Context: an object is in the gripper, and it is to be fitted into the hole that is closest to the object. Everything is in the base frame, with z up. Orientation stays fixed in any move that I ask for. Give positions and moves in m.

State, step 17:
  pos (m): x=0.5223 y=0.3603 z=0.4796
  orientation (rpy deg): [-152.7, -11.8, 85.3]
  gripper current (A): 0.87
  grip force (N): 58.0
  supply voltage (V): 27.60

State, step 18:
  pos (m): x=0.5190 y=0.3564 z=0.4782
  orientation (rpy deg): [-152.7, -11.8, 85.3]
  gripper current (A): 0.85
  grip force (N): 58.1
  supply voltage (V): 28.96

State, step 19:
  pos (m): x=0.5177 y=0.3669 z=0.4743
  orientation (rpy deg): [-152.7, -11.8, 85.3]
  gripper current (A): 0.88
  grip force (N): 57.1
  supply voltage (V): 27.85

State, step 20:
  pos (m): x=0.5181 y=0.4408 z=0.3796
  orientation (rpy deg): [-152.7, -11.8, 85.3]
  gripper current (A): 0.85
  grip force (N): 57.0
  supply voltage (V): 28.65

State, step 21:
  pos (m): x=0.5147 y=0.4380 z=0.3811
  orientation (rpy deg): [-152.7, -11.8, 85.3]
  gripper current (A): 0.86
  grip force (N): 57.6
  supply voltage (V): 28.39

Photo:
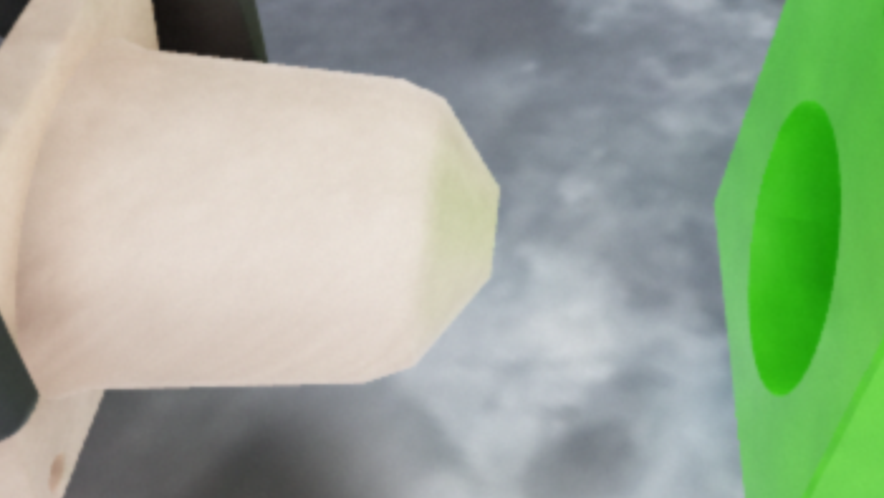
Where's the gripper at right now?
x=0.5147 y=0.4380 z=0.3811
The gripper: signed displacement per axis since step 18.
x=-0.0043 y=0.0816 z=-0.0971
